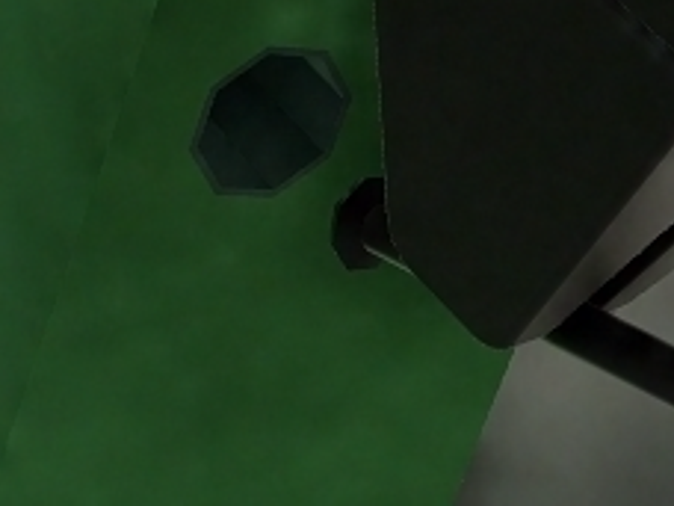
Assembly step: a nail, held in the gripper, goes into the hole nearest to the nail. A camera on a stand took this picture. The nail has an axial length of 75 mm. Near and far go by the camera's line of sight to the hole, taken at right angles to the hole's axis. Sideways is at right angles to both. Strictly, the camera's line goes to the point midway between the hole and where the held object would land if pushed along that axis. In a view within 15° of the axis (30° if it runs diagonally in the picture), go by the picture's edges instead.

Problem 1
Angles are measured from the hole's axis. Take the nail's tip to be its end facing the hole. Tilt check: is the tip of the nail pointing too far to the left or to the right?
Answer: left
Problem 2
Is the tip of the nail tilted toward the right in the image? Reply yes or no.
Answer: no
